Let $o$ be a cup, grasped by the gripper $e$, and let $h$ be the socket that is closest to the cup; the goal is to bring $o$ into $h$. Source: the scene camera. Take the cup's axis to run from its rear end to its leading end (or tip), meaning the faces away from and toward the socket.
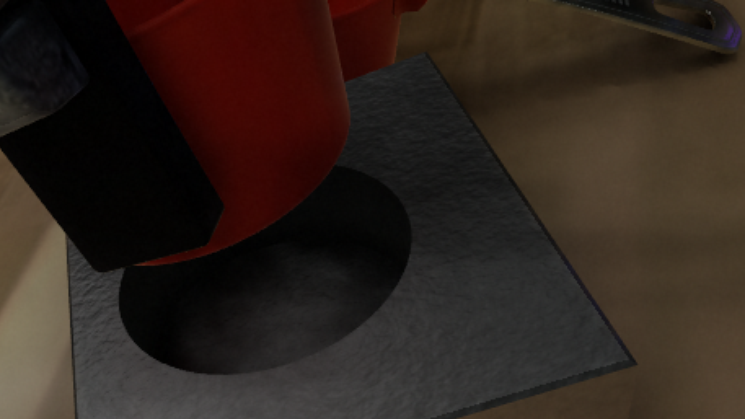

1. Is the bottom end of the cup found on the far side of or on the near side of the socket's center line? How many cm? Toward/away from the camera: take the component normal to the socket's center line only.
1.06 cm to the far side

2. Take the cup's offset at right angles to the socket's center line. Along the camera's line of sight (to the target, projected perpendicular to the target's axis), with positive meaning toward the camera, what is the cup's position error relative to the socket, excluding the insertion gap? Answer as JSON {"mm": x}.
{"mm": -10.6}

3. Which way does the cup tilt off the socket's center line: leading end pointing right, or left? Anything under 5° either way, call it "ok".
ok

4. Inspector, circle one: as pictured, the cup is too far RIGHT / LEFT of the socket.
Left

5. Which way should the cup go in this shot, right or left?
It should go right.
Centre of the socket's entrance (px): (257, 259)
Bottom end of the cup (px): (208, 175)
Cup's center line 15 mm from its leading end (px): (176, 95)
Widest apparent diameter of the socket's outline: 304 px
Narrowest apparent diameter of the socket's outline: 194 px
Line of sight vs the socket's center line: 51°
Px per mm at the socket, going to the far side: 3.6
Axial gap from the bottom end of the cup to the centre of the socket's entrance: 1.23 cm
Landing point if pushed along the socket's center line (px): (227, 231)
